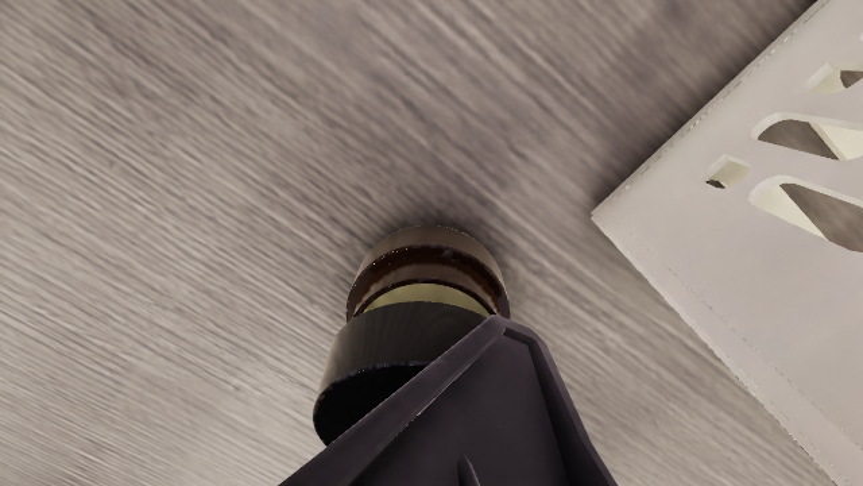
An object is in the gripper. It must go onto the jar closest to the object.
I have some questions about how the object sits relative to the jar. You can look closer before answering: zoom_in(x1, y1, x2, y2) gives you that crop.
zoom_in(270, 206, 550, 486)
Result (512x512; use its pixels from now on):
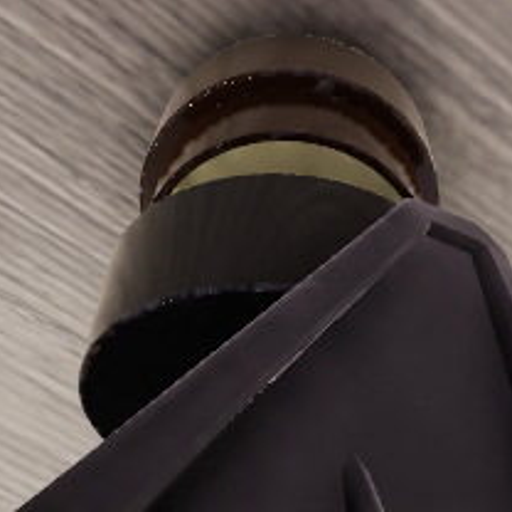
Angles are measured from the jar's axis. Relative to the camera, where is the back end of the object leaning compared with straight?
Away from the camera
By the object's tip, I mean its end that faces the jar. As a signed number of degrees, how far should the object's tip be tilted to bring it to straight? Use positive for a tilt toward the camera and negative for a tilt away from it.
-15°
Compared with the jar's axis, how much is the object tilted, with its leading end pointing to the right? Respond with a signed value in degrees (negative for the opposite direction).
0
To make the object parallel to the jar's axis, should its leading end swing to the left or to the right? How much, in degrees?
0 degrees
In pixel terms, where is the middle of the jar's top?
(285, 261)
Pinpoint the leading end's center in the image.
(283, 297)
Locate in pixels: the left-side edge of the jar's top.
(139, 252)
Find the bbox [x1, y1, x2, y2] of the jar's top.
[140, 132, 431, 375]
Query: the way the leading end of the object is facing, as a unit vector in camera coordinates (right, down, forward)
[0.04, -0.61, 0.79]
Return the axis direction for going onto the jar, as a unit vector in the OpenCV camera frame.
[0.03, -0.38, 0.92]
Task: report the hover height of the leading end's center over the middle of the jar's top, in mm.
7.3
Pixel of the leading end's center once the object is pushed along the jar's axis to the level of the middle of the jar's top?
(285, 262)
